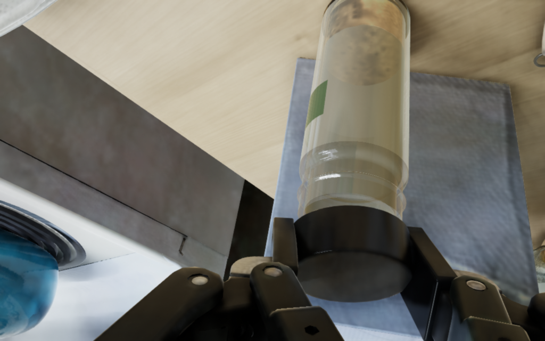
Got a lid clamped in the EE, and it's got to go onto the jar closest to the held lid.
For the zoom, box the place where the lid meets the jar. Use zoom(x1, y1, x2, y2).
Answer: zoom(230, 121, 450, 341)
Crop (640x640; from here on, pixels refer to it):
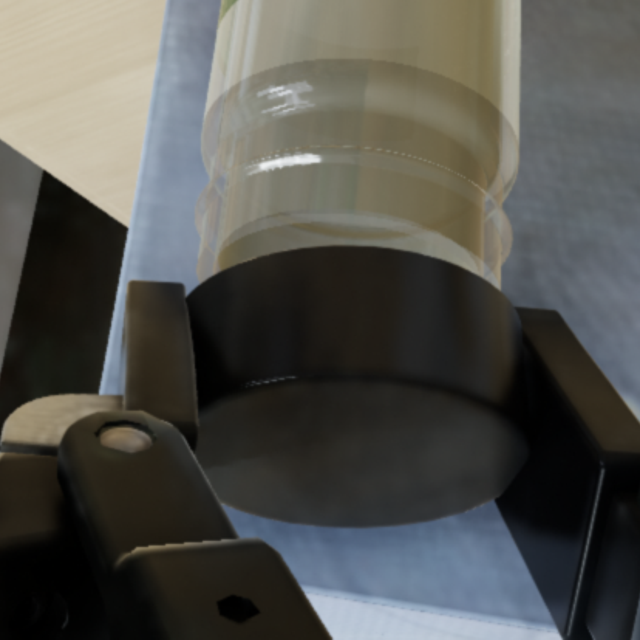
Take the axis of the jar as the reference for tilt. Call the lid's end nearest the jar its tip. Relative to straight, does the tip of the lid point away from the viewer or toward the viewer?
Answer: away
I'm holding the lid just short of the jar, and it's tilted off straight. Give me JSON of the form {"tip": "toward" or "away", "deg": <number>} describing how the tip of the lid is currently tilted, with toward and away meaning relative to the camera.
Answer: {"tip": "away", "deg": 5}
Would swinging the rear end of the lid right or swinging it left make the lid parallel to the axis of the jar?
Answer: left
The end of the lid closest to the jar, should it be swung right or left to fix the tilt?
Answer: It should be swung right.
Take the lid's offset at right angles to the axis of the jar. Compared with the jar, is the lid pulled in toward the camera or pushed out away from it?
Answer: Pushed out
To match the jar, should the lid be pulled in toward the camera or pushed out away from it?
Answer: Pulled in
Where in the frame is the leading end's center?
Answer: (343, 338)
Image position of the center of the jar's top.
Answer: (345, 288)
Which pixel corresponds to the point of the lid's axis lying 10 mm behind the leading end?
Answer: (345, 414)
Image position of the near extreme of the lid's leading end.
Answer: (349, 242)
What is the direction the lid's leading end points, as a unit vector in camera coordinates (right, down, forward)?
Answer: [0.07, -0.79, 0.60]
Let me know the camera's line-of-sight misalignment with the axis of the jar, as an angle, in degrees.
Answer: 64
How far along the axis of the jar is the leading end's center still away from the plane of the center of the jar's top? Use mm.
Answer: 5.6 mm
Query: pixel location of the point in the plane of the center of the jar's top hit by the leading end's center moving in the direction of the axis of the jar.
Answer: (346, 295)
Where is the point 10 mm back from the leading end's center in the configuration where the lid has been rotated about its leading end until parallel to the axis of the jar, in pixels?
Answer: (336, 416)
